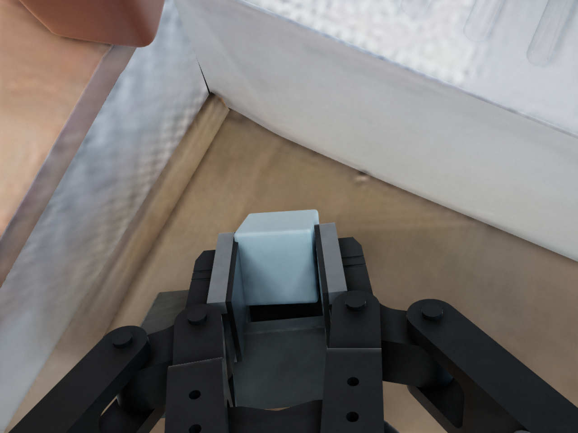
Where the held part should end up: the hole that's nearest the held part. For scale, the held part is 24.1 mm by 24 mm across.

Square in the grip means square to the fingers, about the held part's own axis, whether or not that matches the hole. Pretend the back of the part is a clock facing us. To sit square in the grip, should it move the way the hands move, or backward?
It should move backward, 7°.
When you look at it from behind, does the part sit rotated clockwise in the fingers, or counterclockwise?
clockwise
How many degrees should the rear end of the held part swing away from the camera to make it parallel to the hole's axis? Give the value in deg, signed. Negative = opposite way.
0
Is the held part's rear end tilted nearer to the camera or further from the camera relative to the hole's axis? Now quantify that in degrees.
0 degrees
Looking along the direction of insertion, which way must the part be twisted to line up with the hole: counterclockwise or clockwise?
counterclockwise
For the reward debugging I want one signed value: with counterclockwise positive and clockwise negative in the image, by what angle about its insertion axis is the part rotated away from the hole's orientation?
-8°
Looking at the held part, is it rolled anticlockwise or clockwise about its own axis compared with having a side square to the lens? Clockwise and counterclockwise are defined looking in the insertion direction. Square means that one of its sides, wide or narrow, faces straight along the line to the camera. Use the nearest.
Clockwise
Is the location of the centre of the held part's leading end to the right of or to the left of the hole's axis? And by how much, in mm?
0.3 mm right
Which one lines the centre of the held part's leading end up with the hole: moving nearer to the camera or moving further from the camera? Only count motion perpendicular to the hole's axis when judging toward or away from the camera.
Nearer
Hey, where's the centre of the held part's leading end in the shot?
(285, 290)
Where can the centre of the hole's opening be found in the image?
(285, 302)
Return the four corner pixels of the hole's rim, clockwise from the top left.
(247, 291), (323, 284), (328, 315), (242, 323)
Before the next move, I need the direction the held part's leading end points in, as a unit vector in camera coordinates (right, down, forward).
[0.10, 0.96, 0.25]
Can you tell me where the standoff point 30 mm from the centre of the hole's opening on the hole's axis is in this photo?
(276, 213)
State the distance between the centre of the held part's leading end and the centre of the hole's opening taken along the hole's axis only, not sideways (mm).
2.8
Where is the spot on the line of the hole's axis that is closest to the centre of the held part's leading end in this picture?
(284, 294)
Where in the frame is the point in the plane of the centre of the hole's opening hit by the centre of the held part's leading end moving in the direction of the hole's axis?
(285, 298)
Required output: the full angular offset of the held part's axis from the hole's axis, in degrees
0
